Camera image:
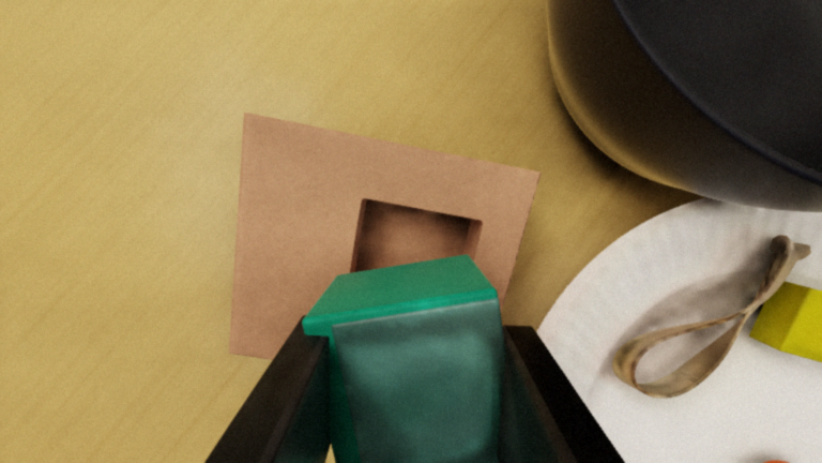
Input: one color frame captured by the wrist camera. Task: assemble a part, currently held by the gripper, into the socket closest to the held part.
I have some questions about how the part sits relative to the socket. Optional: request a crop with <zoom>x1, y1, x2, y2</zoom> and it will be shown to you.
<zoom>220, 73, 610, 463</zoom>
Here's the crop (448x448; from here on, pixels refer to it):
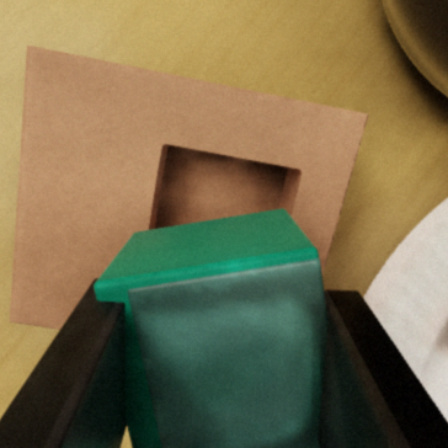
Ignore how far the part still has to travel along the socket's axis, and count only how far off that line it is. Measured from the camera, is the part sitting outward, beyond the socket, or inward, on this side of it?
Outward
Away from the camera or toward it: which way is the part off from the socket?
away
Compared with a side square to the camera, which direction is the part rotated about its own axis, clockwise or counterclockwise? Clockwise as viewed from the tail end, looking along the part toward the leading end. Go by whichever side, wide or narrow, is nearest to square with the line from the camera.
Counterclockwise
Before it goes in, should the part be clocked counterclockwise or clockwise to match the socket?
clockwise
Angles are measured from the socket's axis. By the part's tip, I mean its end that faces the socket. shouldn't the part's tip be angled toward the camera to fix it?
yes
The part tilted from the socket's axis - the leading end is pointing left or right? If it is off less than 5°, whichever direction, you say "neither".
neither
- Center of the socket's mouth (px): (219, 225)
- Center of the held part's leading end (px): (221, 294)
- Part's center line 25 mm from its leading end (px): (224, 373)
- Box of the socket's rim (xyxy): [140, 143, 303, 299]
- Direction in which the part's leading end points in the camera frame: [0.00, -0.16, 0.99]
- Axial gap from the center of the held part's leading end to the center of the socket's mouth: 18.2 mm
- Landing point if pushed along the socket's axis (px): (220, 257)
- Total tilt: 4°
